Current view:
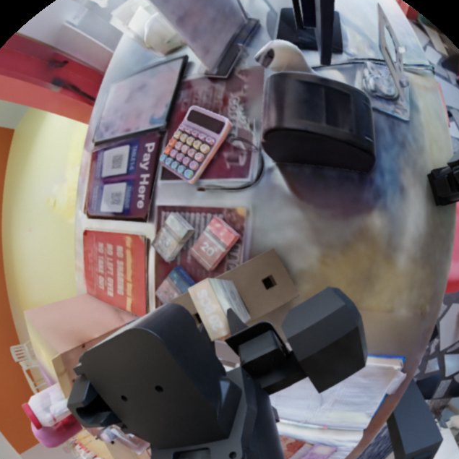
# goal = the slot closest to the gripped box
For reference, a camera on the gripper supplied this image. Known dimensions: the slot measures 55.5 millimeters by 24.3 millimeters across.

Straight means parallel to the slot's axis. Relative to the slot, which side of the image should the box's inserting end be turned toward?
Left
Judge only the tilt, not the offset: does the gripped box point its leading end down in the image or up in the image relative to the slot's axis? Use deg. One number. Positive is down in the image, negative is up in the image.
-4
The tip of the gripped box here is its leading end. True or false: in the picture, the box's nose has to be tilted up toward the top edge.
False
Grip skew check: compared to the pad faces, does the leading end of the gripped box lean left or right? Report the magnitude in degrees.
right, 3°
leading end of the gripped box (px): [233, 303]
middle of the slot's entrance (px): [233, 300]
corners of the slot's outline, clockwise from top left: [217, 287], [232, 279], [250, 313], [235, 321]
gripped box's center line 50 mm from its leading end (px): [221, 306]
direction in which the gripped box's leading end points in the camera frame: [0.28, 0.14, 0.95]
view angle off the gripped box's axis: 15°
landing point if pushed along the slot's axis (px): [234, 303]
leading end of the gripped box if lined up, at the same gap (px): [233, 300]
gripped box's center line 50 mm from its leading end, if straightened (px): [232, 303]
